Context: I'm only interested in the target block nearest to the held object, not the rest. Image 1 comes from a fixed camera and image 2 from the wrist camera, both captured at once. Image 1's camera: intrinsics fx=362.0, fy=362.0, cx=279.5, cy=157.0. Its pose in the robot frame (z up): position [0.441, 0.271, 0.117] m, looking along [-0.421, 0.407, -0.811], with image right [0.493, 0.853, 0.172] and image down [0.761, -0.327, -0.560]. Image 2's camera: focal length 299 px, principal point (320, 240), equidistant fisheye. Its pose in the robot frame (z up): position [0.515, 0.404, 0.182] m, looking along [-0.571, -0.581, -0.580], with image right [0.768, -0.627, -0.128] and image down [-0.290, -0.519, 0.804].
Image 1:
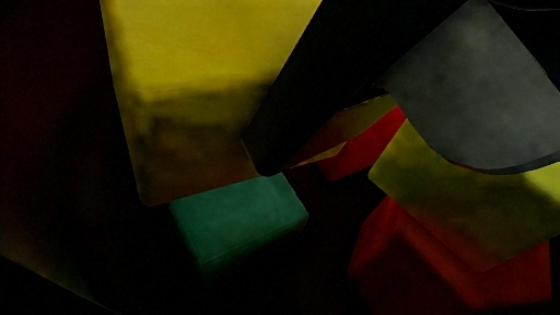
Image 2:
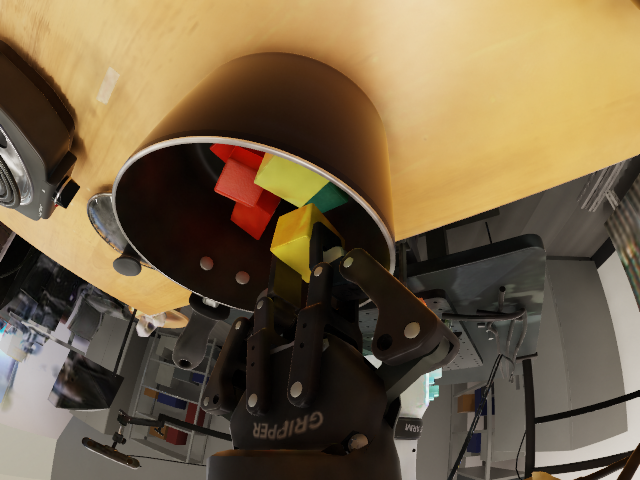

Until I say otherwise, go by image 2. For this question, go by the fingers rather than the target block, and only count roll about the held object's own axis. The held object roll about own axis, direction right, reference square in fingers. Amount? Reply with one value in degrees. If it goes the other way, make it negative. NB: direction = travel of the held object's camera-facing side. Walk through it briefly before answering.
Across its leading end, its midline runs from (296, 235) to (330, 221)
Square in the fingers, that would run from (297, 236) to (328, 220)
So it's rolled about 7° right
Answer: 7

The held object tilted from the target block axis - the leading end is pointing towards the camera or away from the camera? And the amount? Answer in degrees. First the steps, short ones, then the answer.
Leading end at (312, 228)
20 mm back along its center line: (309, 251)
If it were straight, that would be at (308, 253)
The difference has a component of 1.8 px towards the camera
At about 0.86 px/mm, that's 1.8 / 0.86 = 2.1 mm
Its back end leans asin(2.1 / 20) = 6° that way, so its leading end points away from the camera
Answer: Away, 6 deg

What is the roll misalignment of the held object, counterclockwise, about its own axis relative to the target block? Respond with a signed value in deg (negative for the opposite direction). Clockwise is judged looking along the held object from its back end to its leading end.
-5

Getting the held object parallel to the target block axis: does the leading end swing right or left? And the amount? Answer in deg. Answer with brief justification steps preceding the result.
Leading end at (312, 228)
20 mm back along its center line: (309, 251)
If it were straight, that would be at (308, 253)
The difference has a component of 0.5 px right
At about 1.58 px/mm, that's 0.5 / 1.58 = 0.3 mm
Its back end leans asin(0.3 / 20) = 1° that way, so its leading end points left
Answer: Right, 1 deg

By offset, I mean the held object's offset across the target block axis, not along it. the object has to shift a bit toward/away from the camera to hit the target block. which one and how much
toward, 2.6 mm

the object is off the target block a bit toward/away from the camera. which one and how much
away, 2.6 mm

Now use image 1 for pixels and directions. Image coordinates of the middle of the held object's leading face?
(228, 122)

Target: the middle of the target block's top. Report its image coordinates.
(231, 190)

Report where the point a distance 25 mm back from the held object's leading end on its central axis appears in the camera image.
(253, 22)

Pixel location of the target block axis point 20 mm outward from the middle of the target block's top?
(237, 146)

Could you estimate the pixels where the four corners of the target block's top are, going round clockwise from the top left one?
(151, 165), (257, 129), (312, 216), (198, 270)

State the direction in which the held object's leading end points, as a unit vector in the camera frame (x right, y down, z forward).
[-0.26, 0.51, 0.82]

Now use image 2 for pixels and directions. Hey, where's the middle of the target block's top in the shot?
(318, 197)

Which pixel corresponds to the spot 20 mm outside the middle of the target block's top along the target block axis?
(314, 218)

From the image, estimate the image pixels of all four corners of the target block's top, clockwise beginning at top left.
(288, 192), (321, 174), (348, 202), (316, 216)

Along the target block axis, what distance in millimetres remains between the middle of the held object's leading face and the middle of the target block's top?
27.0 mm

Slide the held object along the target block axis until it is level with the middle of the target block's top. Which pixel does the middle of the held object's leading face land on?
(317, 199)

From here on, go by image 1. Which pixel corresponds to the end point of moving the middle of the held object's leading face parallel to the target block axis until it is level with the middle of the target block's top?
(222, 187)

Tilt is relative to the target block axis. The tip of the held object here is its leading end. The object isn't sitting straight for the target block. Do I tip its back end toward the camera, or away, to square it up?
Away

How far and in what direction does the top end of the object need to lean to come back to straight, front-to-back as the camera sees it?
2° away from the camera
